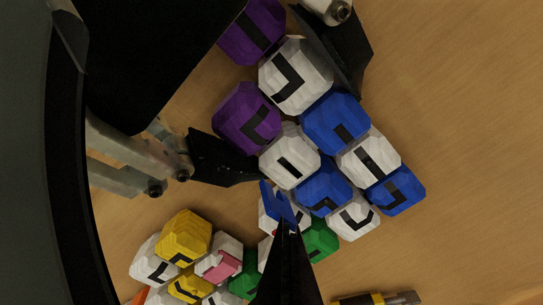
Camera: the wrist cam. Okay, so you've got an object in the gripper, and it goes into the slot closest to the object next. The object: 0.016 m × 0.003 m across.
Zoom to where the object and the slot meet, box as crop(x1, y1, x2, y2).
crop(210, 120, 330, 240)
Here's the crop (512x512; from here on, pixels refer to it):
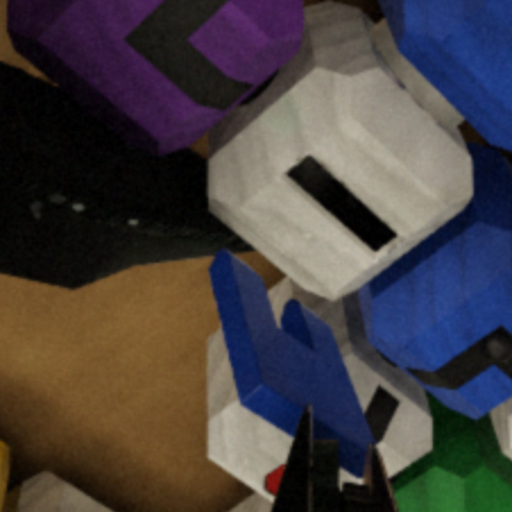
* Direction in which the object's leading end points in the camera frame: [-0.19, -0.47, 0.86]
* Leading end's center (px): (265, 284)
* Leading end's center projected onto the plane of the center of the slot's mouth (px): (258, 193)
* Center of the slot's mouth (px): (343, 207)
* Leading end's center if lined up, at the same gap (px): (363, 298)
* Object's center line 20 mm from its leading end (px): (308, 416)

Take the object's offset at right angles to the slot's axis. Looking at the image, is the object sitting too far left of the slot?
Yes

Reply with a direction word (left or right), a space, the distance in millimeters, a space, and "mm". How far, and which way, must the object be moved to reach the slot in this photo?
right 10 mm
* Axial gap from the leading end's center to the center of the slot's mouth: 18 mm

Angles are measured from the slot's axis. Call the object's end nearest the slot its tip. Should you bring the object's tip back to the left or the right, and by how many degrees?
The right, 8°

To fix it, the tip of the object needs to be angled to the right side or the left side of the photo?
It needs to be angled to the right side.
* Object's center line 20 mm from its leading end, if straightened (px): (277, 423)

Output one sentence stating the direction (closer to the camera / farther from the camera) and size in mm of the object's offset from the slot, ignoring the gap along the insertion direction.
The object is 4 mm closer to the camera.

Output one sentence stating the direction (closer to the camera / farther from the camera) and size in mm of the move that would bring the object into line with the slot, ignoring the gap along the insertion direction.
Move it 4 mm farther from the camera.
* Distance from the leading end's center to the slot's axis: 11 mm
